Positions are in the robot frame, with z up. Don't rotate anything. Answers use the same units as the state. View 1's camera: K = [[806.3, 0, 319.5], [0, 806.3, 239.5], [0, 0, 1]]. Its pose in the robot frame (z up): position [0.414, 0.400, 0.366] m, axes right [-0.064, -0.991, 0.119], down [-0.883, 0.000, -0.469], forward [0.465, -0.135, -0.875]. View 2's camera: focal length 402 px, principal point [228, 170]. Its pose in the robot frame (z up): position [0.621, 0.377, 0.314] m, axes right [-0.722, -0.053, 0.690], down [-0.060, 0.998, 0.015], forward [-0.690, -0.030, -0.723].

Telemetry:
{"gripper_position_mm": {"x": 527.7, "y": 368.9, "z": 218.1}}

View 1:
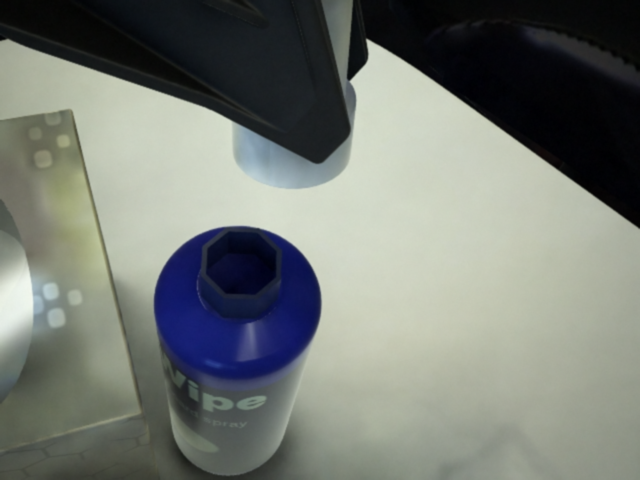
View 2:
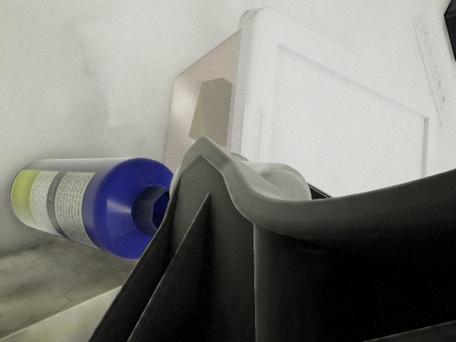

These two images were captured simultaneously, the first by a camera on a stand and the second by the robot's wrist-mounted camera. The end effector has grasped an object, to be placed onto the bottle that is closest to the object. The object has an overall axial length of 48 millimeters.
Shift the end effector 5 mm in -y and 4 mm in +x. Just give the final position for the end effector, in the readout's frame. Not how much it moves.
{"x": 531.7, "y": 363.9, "z": 218.1}
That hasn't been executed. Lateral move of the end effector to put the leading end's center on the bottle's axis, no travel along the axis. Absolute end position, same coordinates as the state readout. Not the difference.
{"x": 515.7, "y": 380.2, "z": 218.1}
